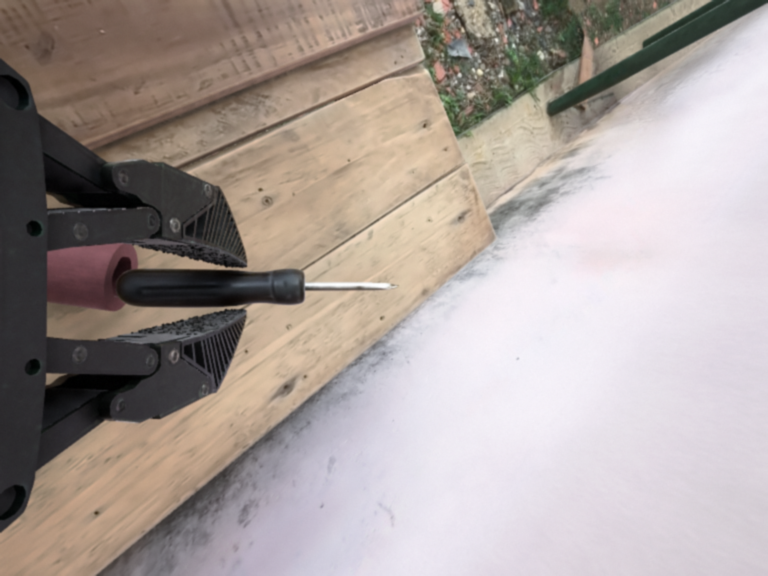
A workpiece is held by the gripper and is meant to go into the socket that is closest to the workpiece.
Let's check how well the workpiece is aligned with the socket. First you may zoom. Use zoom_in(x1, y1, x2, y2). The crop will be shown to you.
zoom_in(50, 190, 290, 430)
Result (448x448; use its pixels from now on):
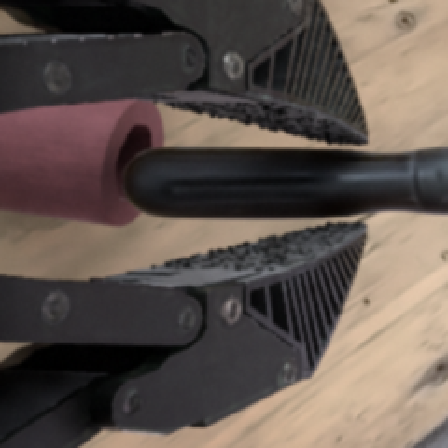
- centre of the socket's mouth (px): (135, 162)
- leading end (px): (126, 181)
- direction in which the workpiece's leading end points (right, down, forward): [-0.98, 0.00, -0.18]
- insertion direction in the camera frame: [-0.96, -0.17, -0.21]
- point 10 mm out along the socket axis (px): (174, 168)
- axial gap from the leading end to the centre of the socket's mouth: 2.8 mm
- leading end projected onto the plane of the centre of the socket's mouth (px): (114, 179)
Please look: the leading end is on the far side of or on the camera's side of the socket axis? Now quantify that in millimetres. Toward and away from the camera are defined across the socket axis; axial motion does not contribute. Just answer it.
9.5 mm to the camera's side
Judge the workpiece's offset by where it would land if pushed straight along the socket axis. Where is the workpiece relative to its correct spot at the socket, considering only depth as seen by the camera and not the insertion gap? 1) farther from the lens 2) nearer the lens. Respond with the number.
2
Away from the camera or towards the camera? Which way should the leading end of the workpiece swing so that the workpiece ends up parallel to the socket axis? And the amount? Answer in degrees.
3 deg towards
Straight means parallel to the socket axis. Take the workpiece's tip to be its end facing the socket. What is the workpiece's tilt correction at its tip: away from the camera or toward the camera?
The tip needs 3° toward the camera.
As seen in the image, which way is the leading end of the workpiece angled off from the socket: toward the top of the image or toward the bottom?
bottom
